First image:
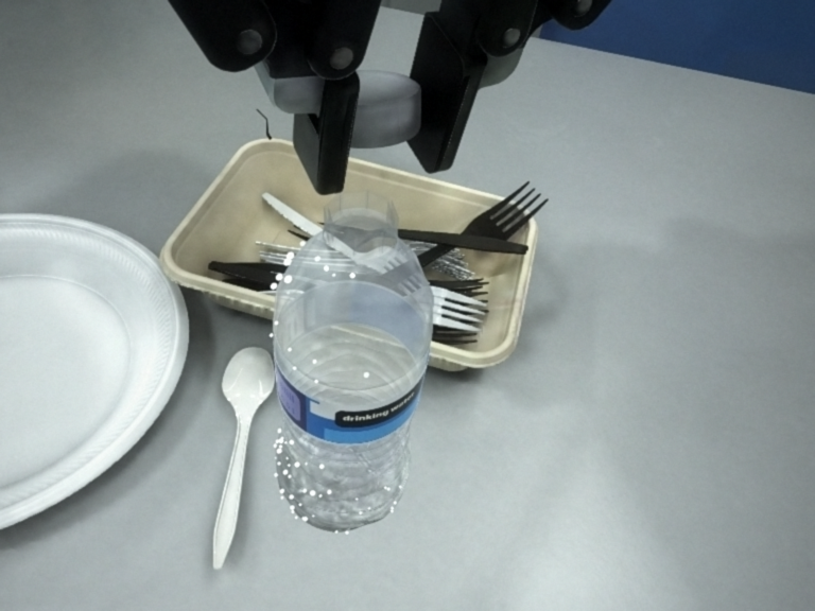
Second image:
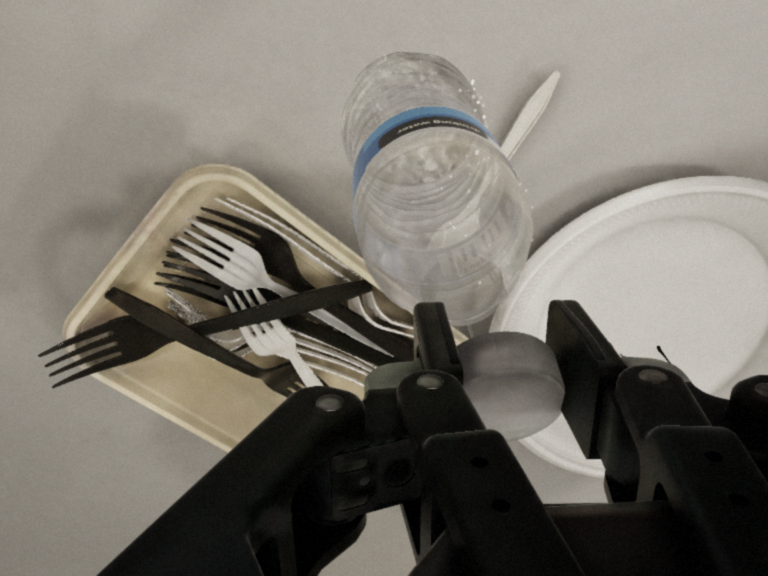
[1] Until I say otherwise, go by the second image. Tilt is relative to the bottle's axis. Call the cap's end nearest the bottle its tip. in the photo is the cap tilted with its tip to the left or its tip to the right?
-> right
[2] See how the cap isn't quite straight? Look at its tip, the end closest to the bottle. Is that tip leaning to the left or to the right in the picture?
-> Right
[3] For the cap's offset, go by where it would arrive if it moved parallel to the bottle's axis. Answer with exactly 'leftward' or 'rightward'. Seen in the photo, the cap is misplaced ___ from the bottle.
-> rightward
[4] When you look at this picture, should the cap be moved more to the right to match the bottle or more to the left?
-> left
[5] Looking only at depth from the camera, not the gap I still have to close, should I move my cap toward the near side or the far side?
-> Toward the far side.
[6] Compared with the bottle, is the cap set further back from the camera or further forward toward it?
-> Further forward
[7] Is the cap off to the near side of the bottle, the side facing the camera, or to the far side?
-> near
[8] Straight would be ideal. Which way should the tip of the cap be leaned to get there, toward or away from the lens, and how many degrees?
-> Away from the lens, 13.3°
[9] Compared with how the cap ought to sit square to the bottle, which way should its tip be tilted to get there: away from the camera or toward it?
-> Away from the camera
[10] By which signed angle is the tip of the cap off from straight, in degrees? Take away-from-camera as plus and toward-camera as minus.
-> -13.3°
